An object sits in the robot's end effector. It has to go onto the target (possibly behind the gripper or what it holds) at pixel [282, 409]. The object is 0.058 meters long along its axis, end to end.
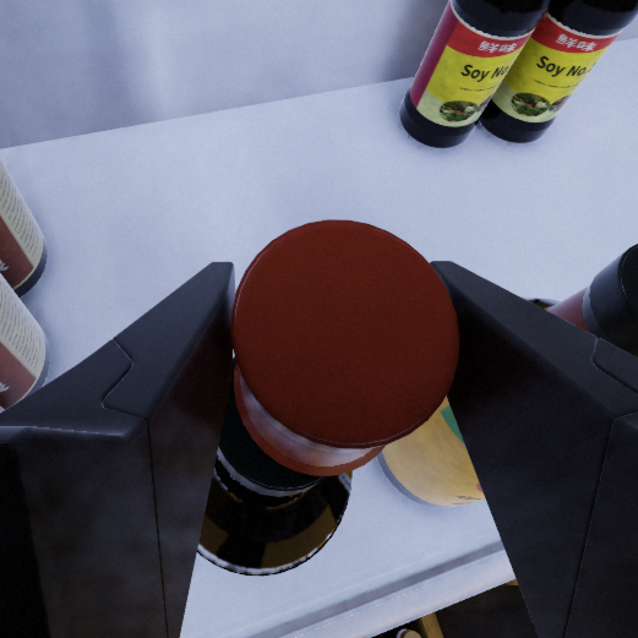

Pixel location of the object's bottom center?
[318, 380]

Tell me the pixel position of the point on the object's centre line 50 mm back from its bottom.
[340, 328]

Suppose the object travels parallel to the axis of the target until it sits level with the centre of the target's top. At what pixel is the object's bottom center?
[314, 388]

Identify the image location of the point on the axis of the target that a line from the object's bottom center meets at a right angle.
[285, 403]

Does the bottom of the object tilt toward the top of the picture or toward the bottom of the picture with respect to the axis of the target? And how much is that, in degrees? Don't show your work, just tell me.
up, 5 degrees

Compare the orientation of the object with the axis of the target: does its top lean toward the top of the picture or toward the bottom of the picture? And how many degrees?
down, 5 degrees

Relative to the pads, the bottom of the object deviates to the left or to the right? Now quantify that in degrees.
0 degrees

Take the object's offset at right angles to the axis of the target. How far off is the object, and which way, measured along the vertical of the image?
5.0 mm toward the top

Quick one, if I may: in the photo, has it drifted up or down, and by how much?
Up, 5.0 mm

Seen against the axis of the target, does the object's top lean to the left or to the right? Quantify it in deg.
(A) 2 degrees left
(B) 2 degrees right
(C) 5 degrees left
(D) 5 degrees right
C

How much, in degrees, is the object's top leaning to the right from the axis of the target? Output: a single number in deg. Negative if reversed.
-5
